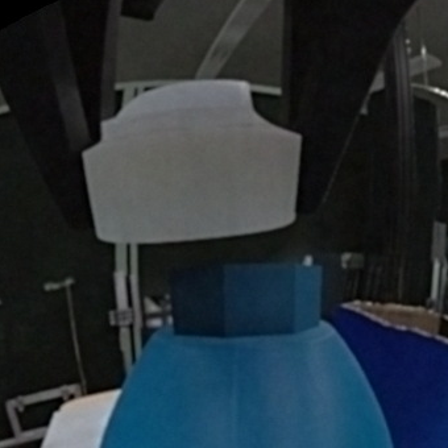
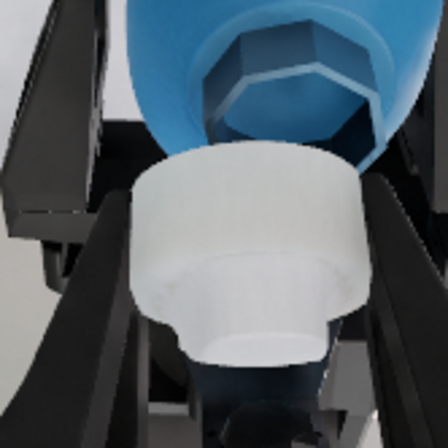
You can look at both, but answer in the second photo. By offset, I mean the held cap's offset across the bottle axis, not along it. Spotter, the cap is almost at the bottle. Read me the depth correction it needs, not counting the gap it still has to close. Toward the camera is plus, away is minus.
+2.2 mm
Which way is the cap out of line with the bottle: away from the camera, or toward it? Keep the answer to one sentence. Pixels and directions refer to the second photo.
It is out of line away from the camera.
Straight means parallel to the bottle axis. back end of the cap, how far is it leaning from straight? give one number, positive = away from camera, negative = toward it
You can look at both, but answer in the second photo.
+20°
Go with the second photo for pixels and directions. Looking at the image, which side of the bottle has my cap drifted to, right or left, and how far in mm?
Left, 7.5 mm
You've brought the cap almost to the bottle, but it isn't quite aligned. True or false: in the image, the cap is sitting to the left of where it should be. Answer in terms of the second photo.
True
